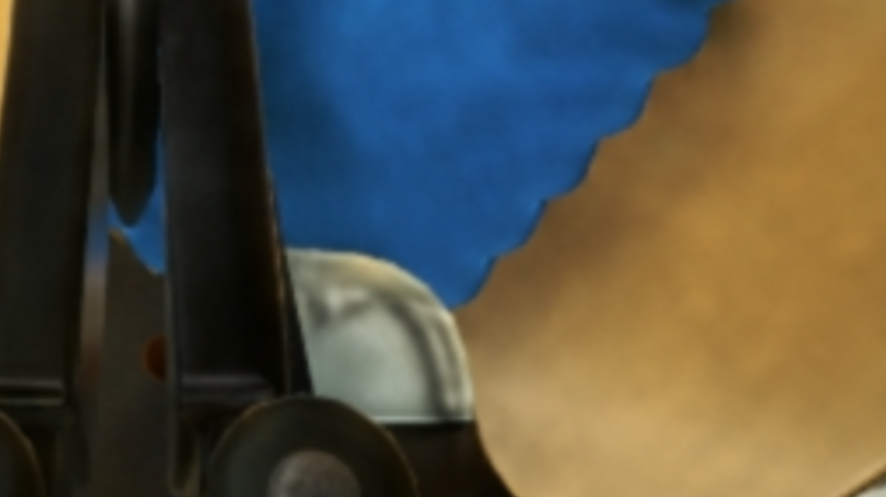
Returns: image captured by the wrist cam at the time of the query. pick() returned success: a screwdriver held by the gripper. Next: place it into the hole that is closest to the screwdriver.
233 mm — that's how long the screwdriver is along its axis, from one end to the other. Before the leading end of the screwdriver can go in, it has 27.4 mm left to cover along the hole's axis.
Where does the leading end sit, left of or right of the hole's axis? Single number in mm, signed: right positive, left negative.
-4.7
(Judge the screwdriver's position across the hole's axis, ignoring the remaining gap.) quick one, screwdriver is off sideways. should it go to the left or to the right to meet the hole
to the right
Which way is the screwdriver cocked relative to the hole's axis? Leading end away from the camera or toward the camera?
toward
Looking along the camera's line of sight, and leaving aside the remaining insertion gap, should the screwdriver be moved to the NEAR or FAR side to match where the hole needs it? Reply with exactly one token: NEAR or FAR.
FAR
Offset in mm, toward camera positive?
4.4 mm
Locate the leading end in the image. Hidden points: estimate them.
(130, 221)
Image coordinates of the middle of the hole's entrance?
(172, 357)
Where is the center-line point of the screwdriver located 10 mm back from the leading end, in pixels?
(129, 136)
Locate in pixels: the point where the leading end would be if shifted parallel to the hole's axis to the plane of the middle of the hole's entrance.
(128, 389)
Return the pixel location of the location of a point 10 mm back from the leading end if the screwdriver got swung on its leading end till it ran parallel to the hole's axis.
(131, 144)
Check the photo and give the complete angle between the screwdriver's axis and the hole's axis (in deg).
7
